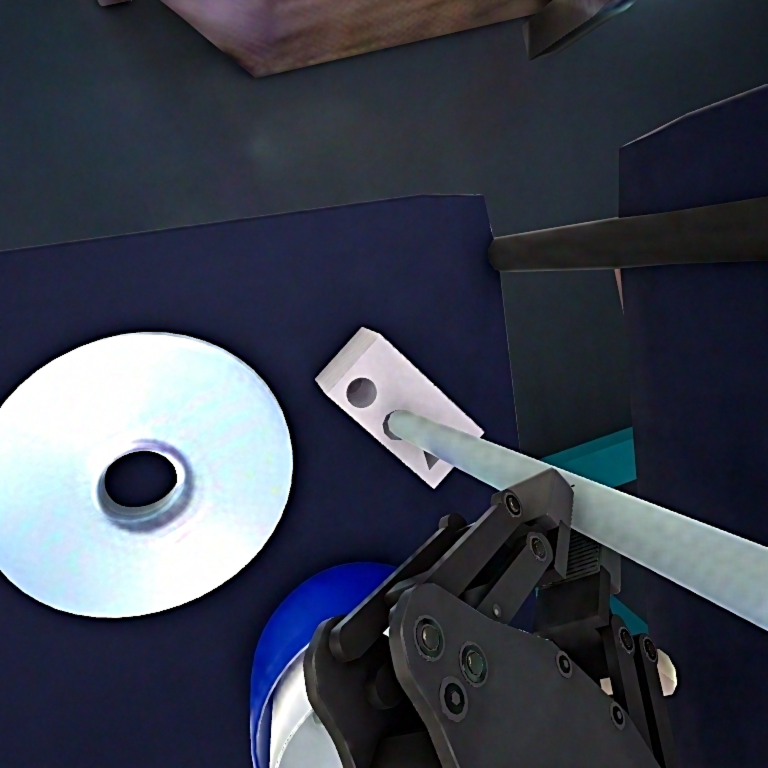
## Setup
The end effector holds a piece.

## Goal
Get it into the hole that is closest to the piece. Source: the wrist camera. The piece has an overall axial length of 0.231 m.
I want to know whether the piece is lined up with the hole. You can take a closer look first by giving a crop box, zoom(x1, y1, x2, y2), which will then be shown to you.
zoom(370, 380, 470, 480)
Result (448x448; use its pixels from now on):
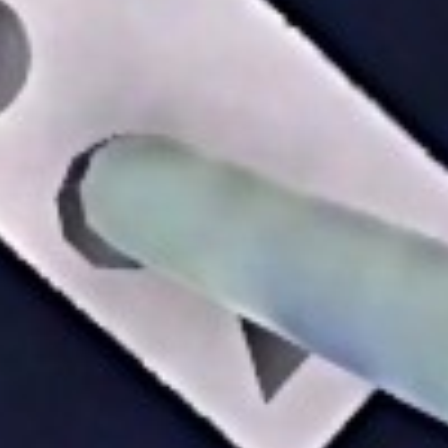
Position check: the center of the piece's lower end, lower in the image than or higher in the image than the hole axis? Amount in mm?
3 mm higher
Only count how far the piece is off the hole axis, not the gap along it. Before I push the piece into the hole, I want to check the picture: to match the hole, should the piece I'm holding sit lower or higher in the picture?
lower
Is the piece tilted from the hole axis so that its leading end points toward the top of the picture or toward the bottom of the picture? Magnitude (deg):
4 deg down
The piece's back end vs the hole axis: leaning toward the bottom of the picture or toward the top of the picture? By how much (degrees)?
4 deg up
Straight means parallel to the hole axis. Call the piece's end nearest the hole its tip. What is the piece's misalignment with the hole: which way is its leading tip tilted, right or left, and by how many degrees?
Left, 4 degrees
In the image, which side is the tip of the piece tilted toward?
Left
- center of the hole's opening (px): (124, 202)
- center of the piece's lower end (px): (137, 191)
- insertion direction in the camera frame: [-0.21, -0.16, 0.96]
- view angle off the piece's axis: 20 deg
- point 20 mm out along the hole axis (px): (170, 245)
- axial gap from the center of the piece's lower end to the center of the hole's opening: 7 mm
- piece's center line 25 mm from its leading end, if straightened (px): (199, 246)
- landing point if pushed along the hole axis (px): (123, 178)
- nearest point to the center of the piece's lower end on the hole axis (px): (139, 216)
